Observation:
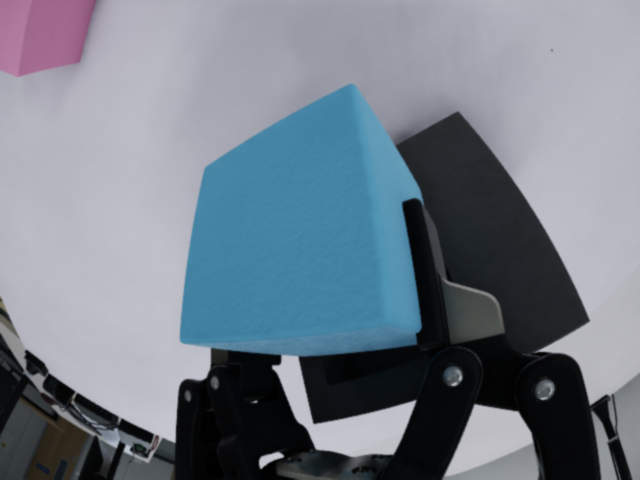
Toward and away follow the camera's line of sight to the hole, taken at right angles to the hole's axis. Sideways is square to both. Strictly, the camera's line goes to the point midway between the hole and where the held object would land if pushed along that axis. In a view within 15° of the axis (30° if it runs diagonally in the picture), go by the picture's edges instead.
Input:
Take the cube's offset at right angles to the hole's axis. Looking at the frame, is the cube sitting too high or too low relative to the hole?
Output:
Too high

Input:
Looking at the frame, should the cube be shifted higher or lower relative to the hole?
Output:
Lower

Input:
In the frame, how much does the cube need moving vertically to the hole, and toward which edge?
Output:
4.1 mm, toward the bottom edge

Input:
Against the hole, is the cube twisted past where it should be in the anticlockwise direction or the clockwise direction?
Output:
clockwise

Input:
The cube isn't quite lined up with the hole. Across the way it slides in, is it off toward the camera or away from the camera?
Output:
away

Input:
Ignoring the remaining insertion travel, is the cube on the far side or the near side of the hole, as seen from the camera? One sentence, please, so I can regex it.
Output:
It is on the far side.

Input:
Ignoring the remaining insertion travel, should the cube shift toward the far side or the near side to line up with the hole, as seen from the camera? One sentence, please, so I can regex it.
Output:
It should shift toward the near side.
